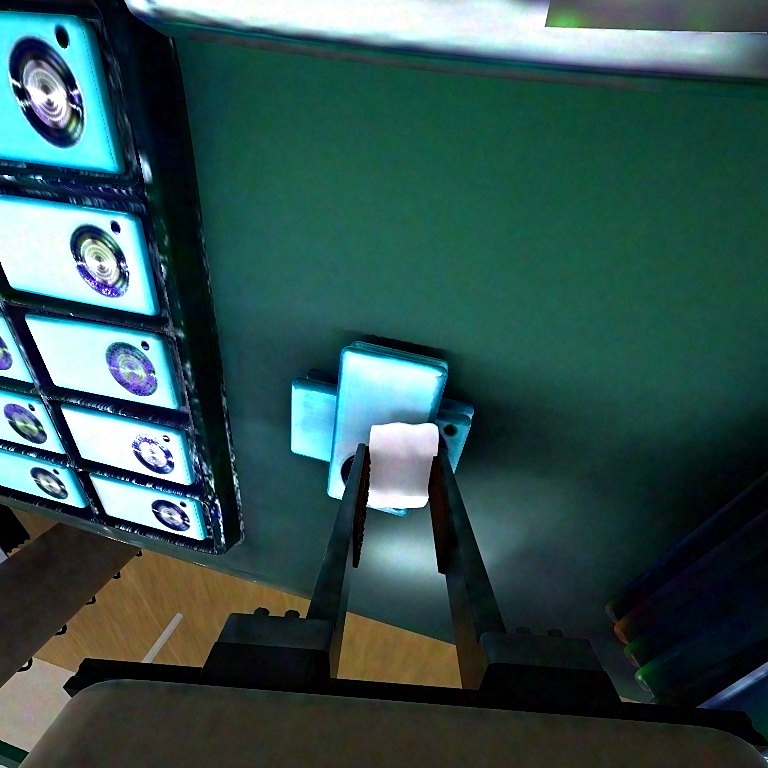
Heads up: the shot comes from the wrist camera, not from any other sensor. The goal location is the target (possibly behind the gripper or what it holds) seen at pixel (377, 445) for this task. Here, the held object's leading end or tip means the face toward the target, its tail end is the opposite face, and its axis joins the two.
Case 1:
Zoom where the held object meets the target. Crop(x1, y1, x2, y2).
crop(220, 240, 590, 610)
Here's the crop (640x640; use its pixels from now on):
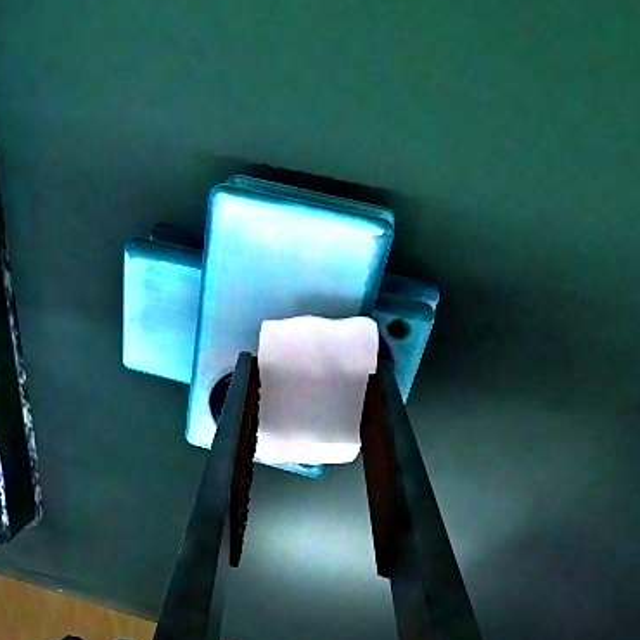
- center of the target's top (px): (272, 354)
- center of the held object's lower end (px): (313, 391)
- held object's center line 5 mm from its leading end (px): (314, 403)
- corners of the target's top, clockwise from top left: (209, 191), (392, 231), (321, 482), (185, 445)
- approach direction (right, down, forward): [0.19, -0.41, 0.89]
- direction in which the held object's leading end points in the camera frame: [0.04, -0.49, 0.87]
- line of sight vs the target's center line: 38°
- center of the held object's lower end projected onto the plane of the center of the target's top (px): (318, 369)

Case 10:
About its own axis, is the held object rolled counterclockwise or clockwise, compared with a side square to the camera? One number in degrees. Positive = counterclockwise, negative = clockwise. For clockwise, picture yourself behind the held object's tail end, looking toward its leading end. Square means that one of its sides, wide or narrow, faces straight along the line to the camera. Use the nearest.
-5

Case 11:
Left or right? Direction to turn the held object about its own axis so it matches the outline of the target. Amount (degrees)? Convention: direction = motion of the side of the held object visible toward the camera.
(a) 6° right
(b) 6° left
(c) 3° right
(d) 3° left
a

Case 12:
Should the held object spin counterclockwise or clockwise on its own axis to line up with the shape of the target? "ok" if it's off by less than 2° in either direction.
clockwise

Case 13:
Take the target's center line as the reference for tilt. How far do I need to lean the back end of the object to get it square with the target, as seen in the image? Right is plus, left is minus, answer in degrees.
-9°

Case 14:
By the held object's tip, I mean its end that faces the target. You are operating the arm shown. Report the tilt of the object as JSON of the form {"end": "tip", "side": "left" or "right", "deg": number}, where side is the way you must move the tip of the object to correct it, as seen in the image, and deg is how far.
{"end": "tip", "side": "right", "deg": 9}

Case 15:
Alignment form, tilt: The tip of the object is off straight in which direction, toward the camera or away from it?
The tip is off straight by 3° toward the camera.
